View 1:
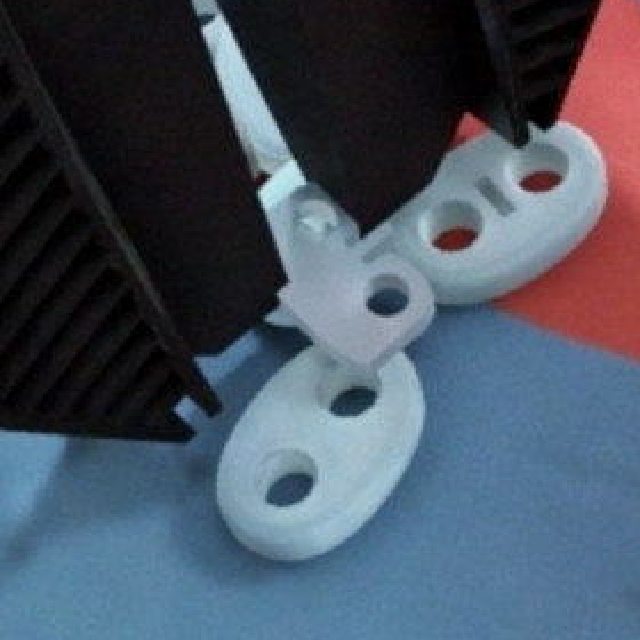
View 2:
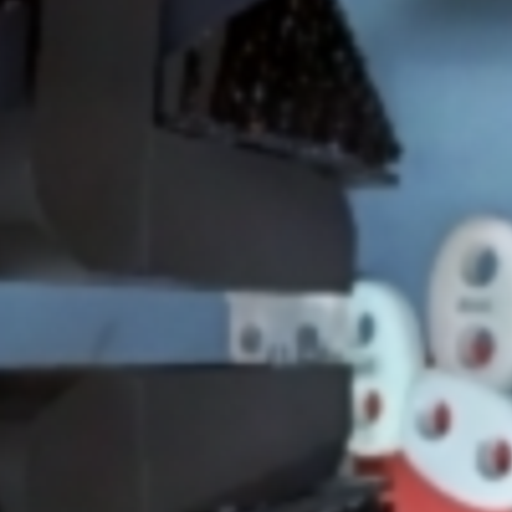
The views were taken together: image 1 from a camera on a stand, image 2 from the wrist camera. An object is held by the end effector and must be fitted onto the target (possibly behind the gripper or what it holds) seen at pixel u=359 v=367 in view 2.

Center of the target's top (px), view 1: [326, 211]
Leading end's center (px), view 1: [343, 280]
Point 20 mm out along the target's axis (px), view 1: [284, 91]
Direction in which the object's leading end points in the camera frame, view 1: [0.03, 0.43, 0.90]
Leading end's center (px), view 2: [295, 331]
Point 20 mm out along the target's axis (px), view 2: [271, 365]
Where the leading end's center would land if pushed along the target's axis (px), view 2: [306, 331]
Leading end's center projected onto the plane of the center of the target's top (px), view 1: [348, 294]

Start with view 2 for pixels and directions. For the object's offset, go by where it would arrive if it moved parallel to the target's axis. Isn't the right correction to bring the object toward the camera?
Yes

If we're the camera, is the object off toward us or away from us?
away from us

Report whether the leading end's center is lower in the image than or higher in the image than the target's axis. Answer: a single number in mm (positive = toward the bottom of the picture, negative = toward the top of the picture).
-4.3

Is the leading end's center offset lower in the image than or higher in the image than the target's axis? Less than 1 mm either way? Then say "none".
Higher

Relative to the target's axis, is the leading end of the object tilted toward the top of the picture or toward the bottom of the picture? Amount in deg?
1° up

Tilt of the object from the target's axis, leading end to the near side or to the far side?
Near side

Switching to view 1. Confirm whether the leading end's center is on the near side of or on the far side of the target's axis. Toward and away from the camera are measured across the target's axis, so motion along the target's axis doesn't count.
Near side
